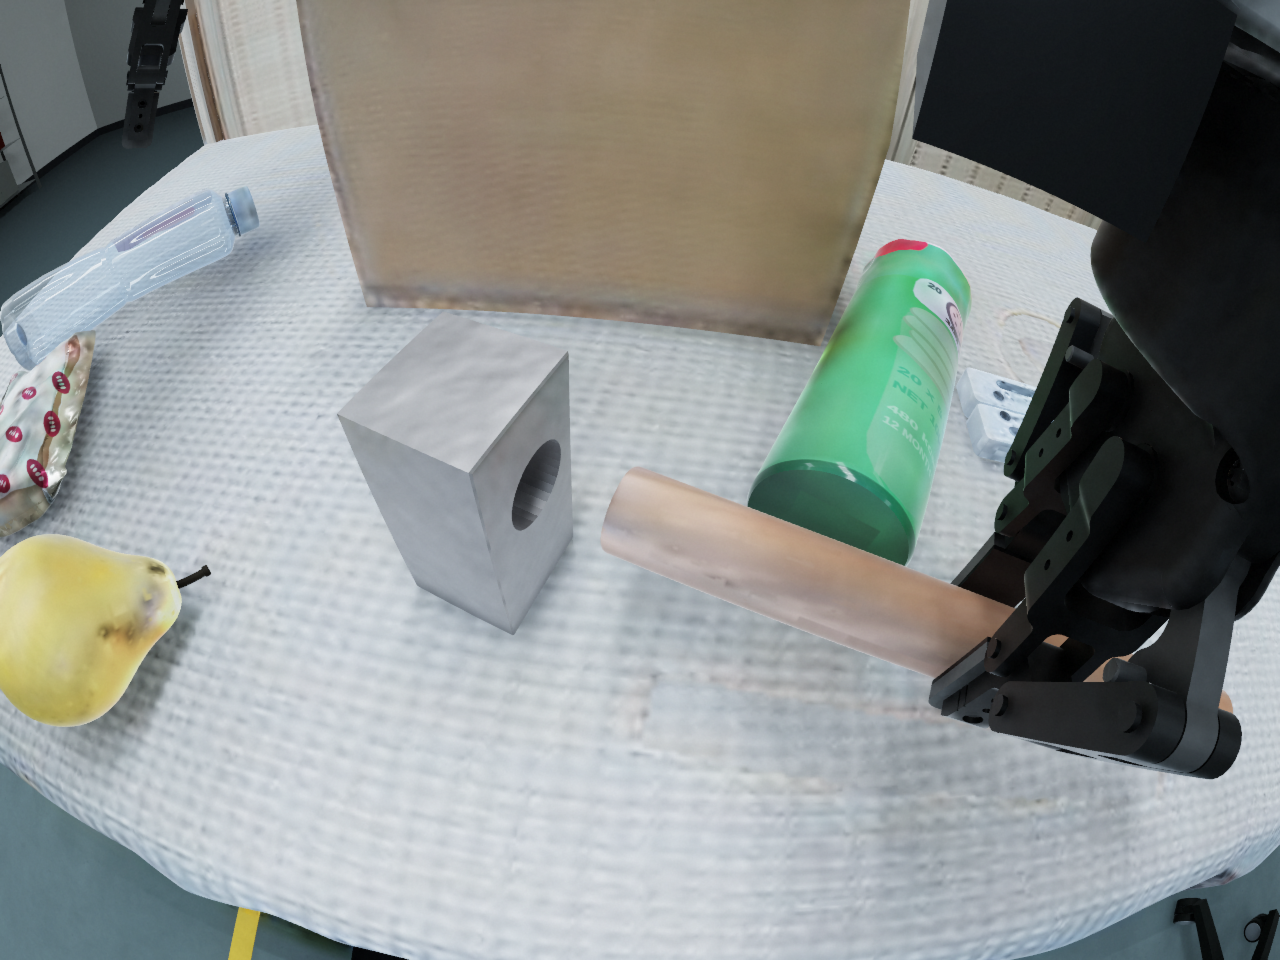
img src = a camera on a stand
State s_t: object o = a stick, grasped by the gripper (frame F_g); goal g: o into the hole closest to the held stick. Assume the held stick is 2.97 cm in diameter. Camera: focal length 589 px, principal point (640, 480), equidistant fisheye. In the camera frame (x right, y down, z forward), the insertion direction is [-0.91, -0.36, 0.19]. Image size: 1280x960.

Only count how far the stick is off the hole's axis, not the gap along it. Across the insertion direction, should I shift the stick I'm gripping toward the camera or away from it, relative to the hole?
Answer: I should shift it toward the camera.
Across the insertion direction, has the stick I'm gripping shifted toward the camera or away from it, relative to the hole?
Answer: It has shifted away from the camera.
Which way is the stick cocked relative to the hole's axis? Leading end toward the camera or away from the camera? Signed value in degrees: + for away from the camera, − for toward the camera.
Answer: 1
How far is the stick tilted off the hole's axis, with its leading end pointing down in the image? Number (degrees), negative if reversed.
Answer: 1
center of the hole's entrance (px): (537, 485)
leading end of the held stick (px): (618, 507)
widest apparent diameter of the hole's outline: 98 px
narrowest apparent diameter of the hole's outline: 33 px
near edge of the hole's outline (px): (520, 478)
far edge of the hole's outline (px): (552, 491)
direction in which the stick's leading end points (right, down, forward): [-0.91, -0.35, 0.22]
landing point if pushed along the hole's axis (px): (552, 480)
